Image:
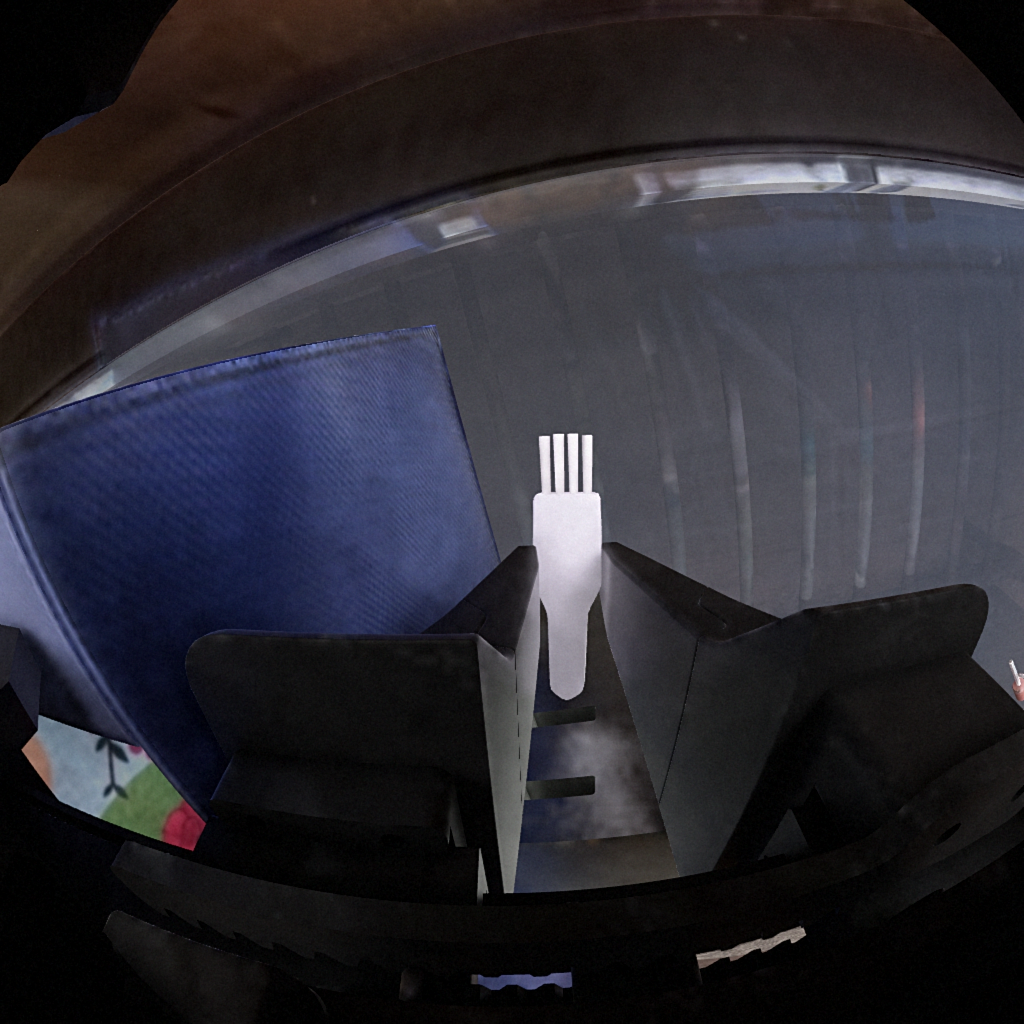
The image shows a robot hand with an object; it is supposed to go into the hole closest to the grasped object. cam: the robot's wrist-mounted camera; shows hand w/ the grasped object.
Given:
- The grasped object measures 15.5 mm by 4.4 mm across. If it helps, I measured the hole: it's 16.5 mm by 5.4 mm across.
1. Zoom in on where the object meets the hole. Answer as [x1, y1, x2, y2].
[340, 470, 670, 800]
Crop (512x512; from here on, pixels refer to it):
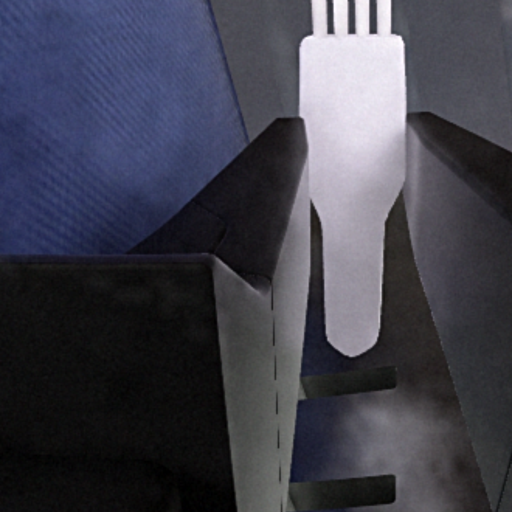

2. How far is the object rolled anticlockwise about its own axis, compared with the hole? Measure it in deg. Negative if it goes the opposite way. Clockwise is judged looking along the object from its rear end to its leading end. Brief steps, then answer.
Across its leading end, its midline runs from x=336, y=350 to x=369, y=352
Matched to the hole, that would run from x=336, y=351 to x=369, y=352
So it's rolled about 2° clockwise
Answer: -2

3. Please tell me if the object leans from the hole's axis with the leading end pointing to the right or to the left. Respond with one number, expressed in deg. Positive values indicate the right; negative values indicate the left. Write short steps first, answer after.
Leading end at x=352, y=351
50 mm back along its center line: x=351, y=32
If it were straight, that would be at x=271, y=61
The difference has a component of 89.9 px to the right
At about 7.47 px/mm, that's 89.9 / 7.47 = 12.0 mm
Its rear end leans asin(12.0 / 50) = 14° that way, so its leading end points to the left
Answer: -14

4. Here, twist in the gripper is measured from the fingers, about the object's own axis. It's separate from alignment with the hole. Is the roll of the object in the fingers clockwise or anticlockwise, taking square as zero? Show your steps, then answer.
Across its leading end, its midline runs from x=336, y=350 to x=369, y=352
Square in the fingers, that would run from x=336, y=352 to x=369, y=350
So it's rolled about 11° clockwise
Answer: Clockwise

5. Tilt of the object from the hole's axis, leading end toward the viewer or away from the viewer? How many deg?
11 degrees toward

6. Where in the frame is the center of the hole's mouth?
x=346, y=383

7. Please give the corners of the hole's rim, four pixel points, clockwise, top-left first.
x=298, y=377, x=396, y=365, x=396, y=388, x=295, y=400

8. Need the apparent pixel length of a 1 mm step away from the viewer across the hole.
4.1

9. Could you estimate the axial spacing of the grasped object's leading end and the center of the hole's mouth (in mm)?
6.7

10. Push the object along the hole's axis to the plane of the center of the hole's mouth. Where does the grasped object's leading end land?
x=360, y=380

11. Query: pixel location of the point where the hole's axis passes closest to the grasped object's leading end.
x=337, y=354
